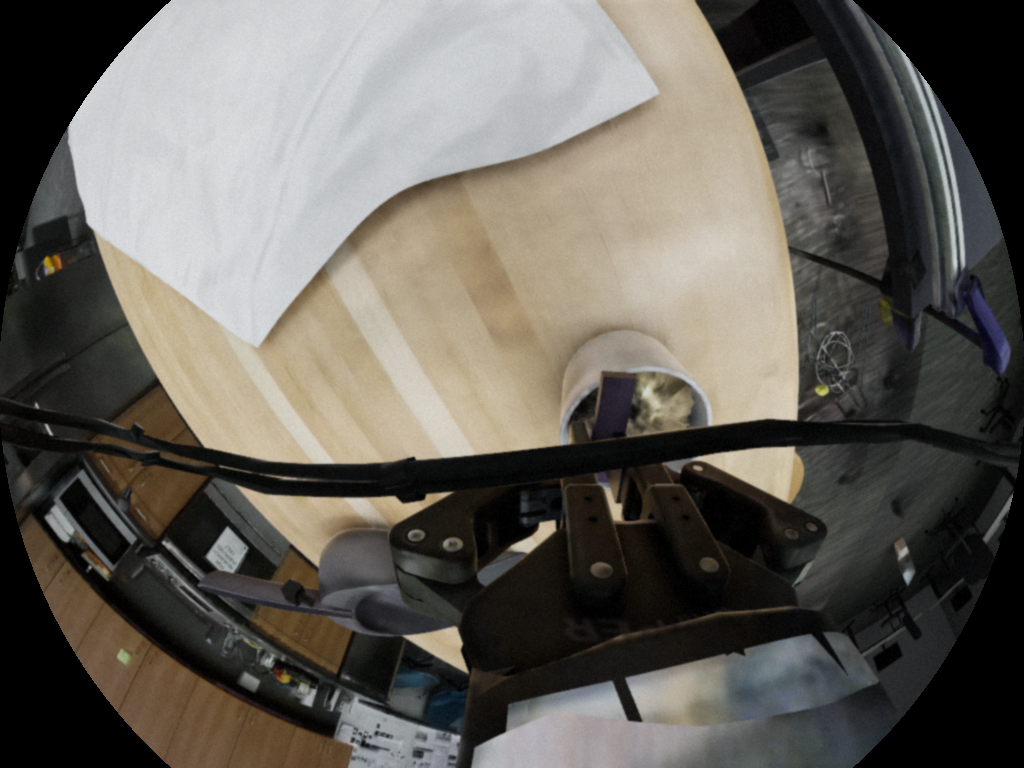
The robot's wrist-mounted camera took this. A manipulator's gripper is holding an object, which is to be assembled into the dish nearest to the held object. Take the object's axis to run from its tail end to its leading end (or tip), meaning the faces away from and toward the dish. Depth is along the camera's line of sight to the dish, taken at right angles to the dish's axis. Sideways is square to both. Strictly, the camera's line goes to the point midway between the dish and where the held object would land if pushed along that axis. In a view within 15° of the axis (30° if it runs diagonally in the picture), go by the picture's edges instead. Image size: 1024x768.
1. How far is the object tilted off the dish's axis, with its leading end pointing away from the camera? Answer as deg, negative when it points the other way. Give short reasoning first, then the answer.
If it were straight, the object would be seen about 37° from end-on
It's seen about 30° from end-on
Its tail end leans 37 - 30 = 7° toward the camera, so its leading end points away from the camera
=> +7
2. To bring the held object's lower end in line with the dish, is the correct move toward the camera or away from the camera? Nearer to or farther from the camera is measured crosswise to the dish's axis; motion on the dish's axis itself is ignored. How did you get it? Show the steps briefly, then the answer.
Leading end at (607, 426), dish at (638, 438)
Gap along the axis ≈ 12.7 mm
Pushed straight in, it lands at (604, 411)
Its miss has a component of 36.0 px toward the camera
Scale that way ≈ 1.56 px/mm
Offset = 36.0 / 1.56 = 23.1 mm
=> away
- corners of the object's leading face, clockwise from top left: (600, 370), (632, 372), (612, 474), (584, 473)
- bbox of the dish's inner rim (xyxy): [564, 372, 706, 489]
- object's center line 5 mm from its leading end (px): (609, 431)
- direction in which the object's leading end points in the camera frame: [0.09, -0.37, 0.93]
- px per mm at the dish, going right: 1.9
